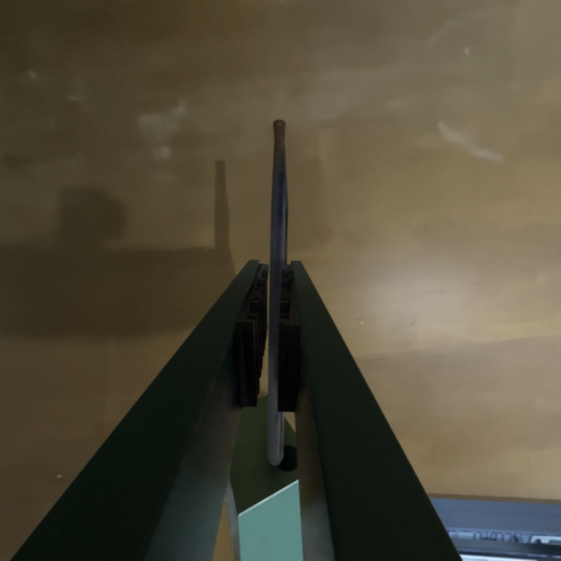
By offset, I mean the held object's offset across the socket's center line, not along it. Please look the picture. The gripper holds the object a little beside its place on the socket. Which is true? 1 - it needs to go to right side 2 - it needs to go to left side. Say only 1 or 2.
1
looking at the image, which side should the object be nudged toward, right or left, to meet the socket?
right
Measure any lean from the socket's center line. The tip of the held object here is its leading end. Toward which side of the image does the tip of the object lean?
Left
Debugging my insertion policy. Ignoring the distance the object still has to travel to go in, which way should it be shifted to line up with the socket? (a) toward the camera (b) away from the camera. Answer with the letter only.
b
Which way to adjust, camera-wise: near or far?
Far.
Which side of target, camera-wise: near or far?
Near.
